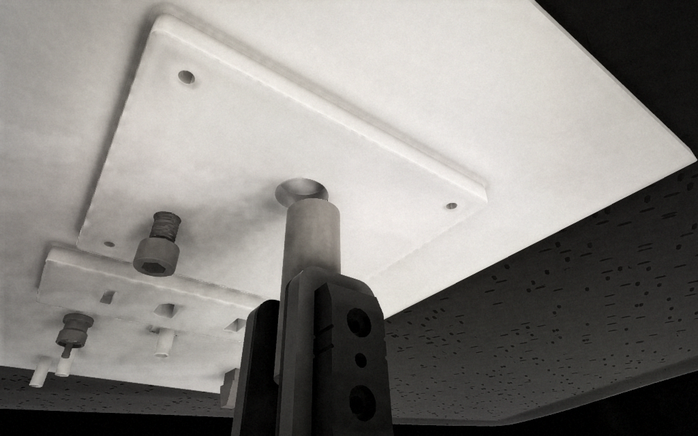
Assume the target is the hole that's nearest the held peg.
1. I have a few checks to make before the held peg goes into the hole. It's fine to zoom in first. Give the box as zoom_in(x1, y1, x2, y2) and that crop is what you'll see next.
zoom_in(240, 120, 420, 300)
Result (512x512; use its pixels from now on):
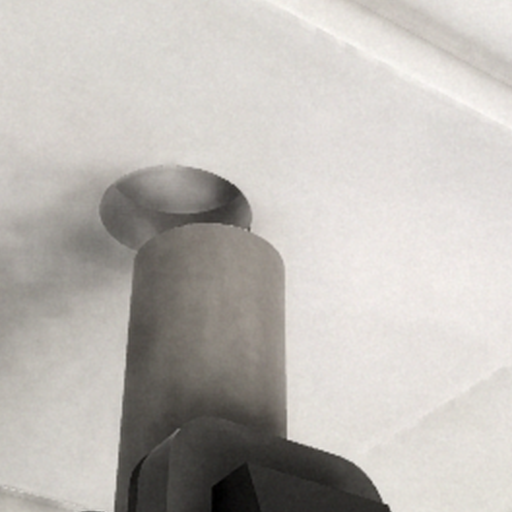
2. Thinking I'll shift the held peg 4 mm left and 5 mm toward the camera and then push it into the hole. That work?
No. That move goes the wrong way. Shift the held peg 4 mm left and 5 mm away from the camera. Then push it straight in.
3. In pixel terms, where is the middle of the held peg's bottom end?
(209, 266)
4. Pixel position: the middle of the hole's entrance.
(175, 216)
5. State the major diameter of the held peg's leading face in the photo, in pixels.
151
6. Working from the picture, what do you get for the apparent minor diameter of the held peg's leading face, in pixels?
89
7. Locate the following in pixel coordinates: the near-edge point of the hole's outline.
(177, 166)
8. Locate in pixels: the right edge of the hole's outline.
(251, 220)
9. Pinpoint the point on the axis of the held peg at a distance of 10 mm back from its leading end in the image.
(206, 345)
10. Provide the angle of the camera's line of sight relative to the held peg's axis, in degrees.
53.6
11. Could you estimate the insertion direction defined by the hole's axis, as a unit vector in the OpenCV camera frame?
[-0.02, -0.81, 0.58]
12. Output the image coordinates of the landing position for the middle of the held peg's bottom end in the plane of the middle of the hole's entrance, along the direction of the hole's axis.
(212, 190)
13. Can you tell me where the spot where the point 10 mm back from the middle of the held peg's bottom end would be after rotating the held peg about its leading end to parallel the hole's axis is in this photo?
(206, 346)
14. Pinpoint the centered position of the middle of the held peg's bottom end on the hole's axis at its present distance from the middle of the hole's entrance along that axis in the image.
(171, 292)
